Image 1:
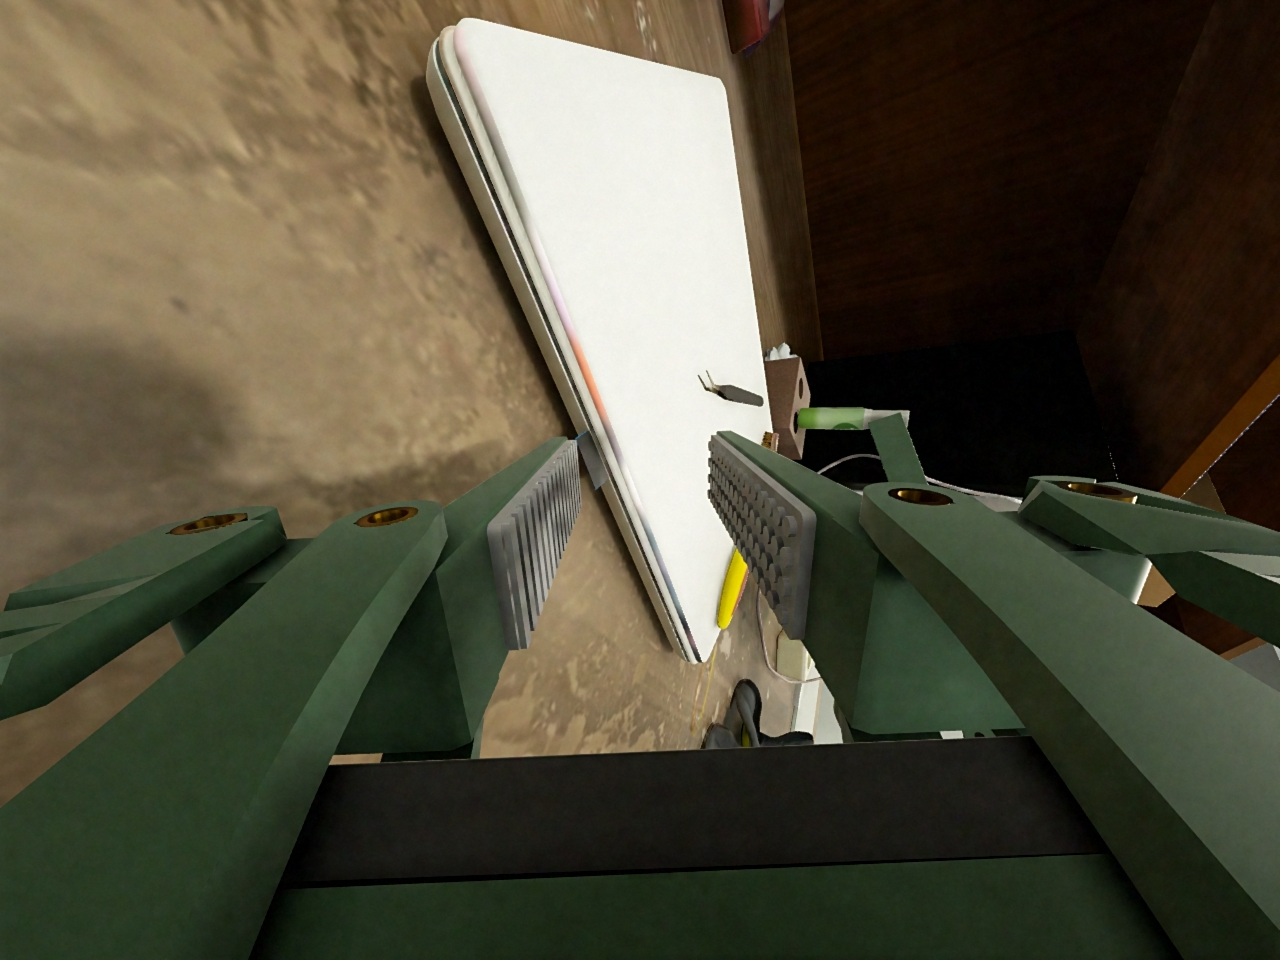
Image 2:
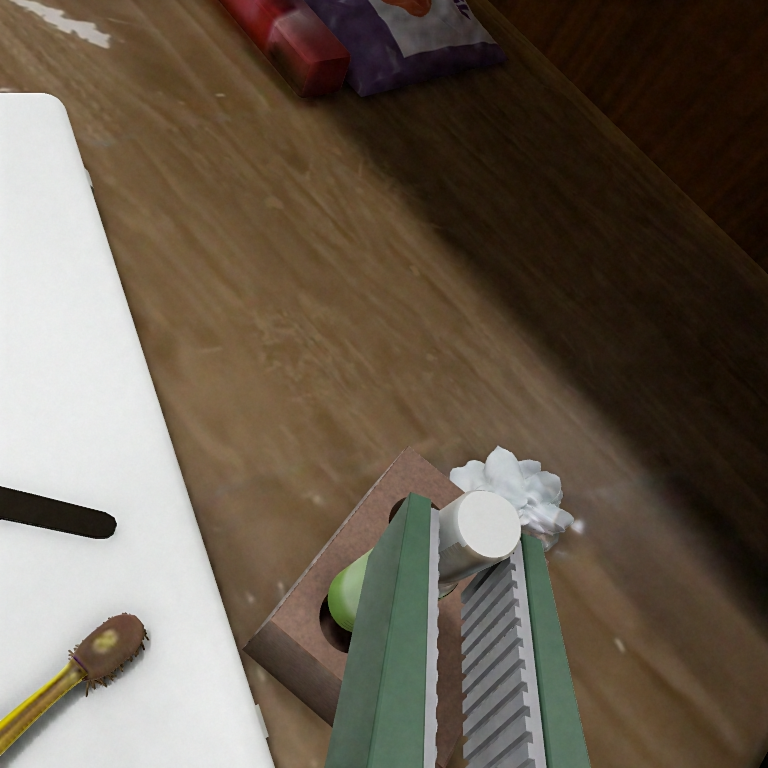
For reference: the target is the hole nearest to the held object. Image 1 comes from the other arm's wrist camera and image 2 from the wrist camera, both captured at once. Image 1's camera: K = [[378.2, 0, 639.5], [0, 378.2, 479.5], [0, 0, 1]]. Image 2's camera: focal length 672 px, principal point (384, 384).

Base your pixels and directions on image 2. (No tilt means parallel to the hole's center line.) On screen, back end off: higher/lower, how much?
Lower, 4°
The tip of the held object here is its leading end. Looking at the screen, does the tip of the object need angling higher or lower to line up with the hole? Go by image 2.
Lower
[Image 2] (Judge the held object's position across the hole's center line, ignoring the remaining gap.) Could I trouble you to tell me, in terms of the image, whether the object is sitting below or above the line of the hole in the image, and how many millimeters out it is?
Above, 4.3 mm
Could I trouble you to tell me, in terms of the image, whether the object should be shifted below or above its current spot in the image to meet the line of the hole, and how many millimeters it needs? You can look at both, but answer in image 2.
Below, 4.3 mm
